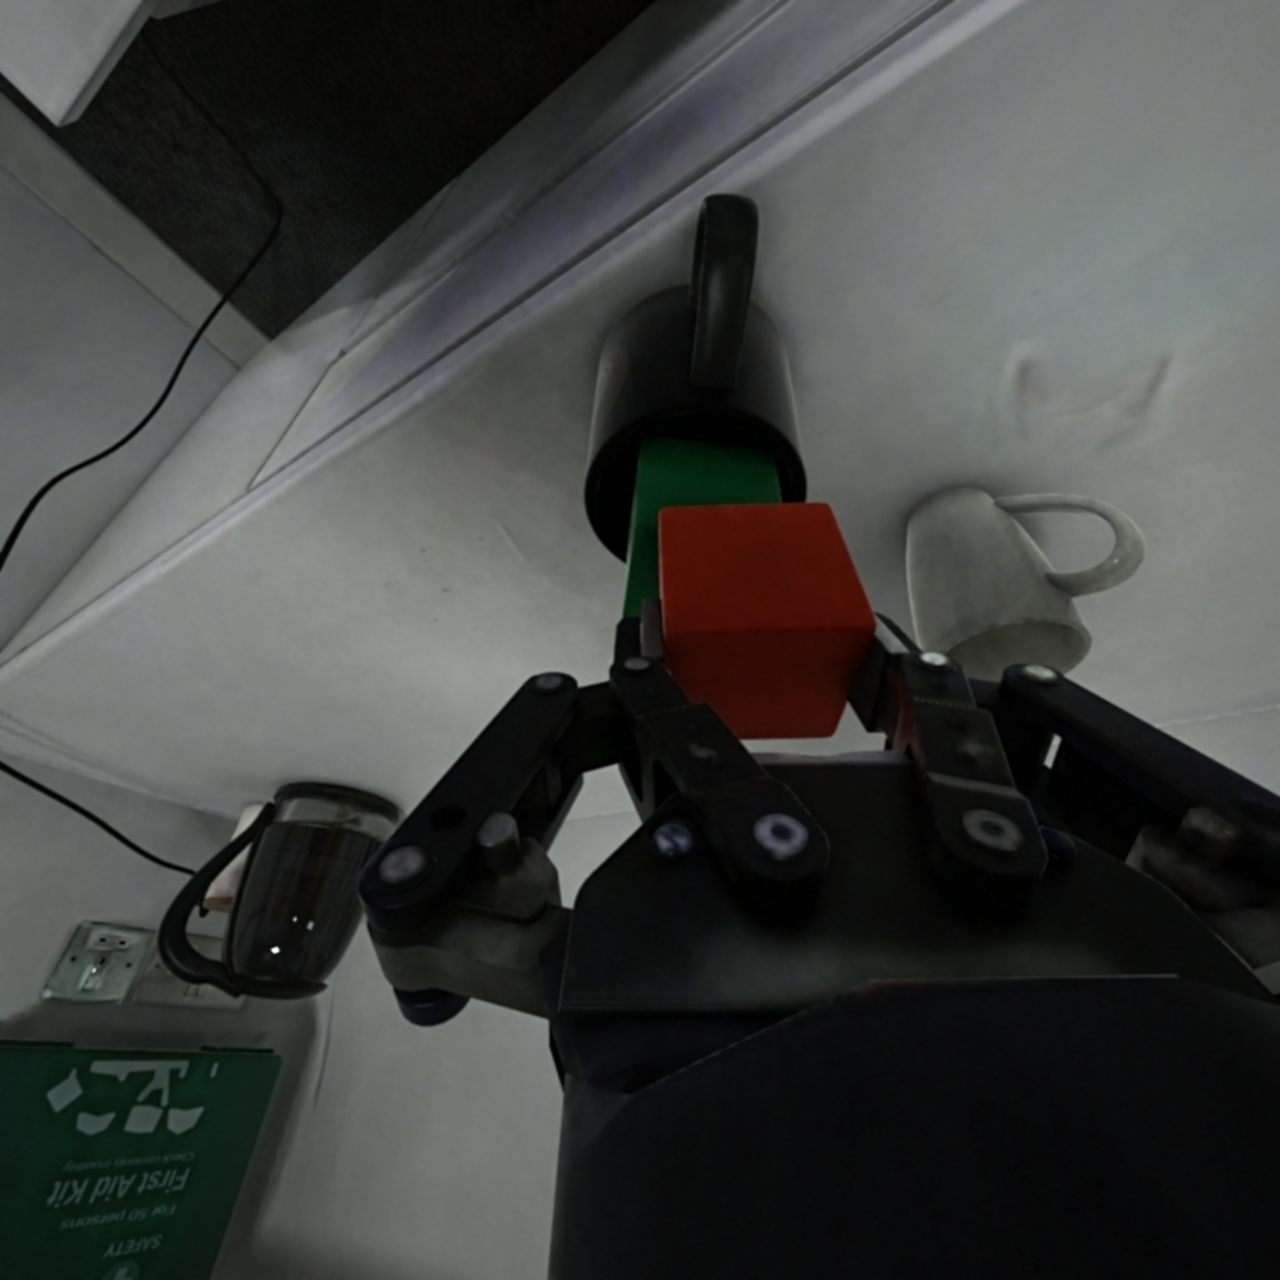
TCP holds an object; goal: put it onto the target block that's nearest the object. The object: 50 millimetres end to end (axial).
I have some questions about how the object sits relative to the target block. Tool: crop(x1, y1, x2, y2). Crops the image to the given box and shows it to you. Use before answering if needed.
crop(660, 360, 1070, 770)
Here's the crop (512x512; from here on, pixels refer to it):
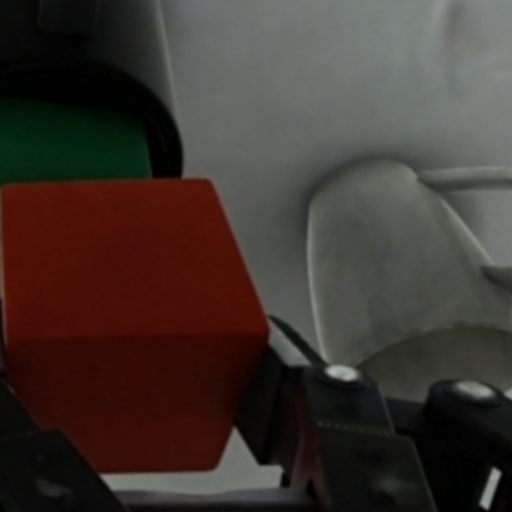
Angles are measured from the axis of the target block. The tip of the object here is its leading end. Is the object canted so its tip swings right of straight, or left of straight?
Left
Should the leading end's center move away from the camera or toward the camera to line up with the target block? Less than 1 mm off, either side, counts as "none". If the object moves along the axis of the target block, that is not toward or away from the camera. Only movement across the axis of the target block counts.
Away
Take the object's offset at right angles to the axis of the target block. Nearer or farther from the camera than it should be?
nearer
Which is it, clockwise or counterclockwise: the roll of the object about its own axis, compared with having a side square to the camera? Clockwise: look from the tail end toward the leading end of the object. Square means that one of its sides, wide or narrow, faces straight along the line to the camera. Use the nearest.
Clockwise
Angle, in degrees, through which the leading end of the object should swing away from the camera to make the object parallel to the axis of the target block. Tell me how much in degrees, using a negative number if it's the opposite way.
-6
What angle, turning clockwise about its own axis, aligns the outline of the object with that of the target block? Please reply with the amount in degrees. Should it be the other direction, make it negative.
9
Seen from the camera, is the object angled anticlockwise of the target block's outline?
Yes
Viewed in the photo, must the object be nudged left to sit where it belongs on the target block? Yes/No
Yes
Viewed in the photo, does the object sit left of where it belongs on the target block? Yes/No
No
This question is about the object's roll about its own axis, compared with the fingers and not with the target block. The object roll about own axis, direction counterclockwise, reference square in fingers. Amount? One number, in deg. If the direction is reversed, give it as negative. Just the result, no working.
1
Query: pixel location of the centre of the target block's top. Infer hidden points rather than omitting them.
(47, 285)
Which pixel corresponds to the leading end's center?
(95, 258)
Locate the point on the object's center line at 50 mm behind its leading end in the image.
(123, 414)
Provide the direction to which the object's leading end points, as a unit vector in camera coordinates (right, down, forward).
[0.00, -0.74, 0.67]
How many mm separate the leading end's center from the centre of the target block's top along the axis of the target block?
4.3 mm
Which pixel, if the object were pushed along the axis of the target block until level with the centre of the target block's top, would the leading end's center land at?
(94, 246)
